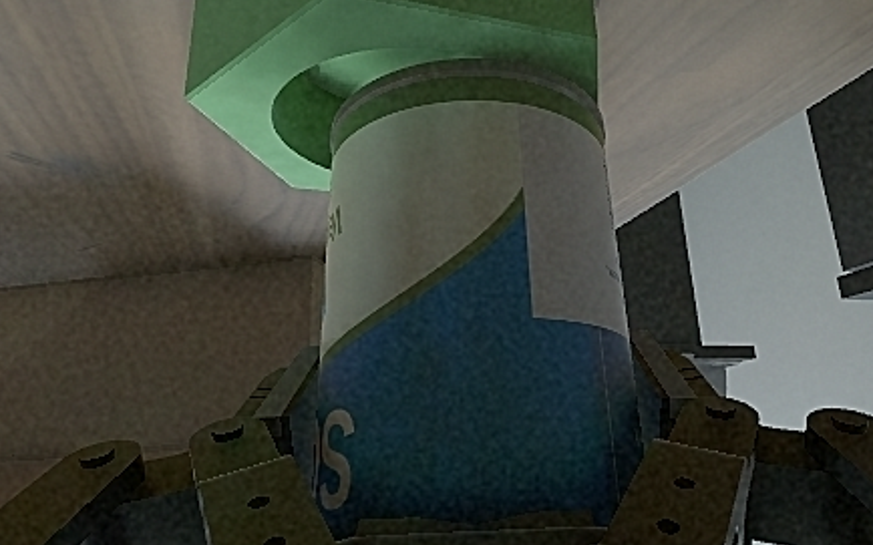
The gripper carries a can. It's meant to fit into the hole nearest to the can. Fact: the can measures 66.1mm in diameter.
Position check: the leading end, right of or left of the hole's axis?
right

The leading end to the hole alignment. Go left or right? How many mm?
left, 13.1 mm

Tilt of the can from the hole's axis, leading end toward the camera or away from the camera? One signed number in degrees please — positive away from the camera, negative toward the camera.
+4

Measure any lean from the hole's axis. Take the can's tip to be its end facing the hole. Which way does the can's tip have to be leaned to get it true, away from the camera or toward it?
Toward

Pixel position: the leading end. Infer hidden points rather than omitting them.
(468, 144)

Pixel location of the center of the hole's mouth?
(414, 129)

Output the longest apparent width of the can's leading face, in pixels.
272 px

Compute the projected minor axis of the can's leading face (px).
145 px

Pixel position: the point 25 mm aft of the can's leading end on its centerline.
(471, 237)

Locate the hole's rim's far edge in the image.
(420, 183)

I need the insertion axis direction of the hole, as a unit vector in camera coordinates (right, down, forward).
[-0.05, -0.95, 0.31]

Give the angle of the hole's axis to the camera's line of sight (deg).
62°

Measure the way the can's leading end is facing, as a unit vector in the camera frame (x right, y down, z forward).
[-0.04, -0.92, 0.38]

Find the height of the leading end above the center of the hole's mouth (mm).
3.7 mm

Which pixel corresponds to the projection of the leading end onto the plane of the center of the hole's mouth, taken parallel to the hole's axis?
(468, 130)
